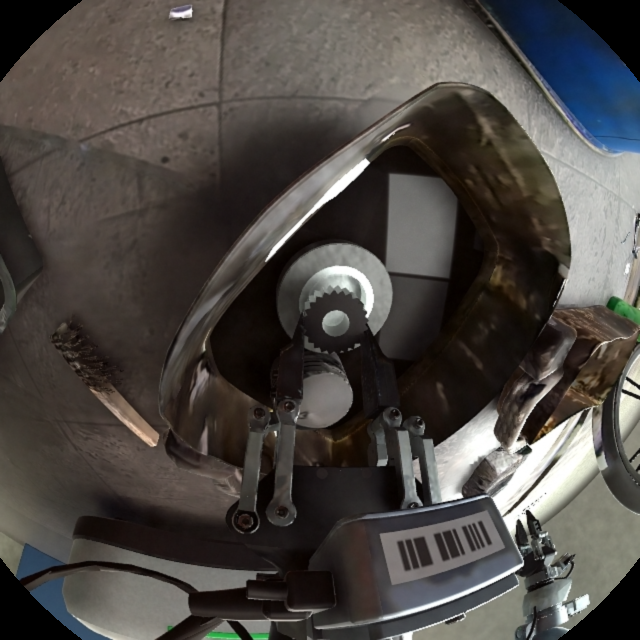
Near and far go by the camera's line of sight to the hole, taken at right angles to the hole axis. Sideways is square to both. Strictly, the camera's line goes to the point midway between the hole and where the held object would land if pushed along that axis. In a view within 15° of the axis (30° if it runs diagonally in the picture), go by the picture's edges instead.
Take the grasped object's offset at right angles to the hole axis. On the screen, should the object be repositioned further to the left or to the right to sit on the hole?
It should be repositioned further to the right.

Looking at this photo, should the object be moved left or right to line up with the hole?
It should be moved right.

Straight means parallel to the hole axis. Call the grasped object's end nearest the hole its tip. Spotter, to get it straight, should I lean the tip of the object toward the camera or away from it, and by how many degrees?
Toward the camera, 12°

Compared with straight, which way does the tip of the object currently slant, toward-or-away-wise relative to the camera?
Away from the camera
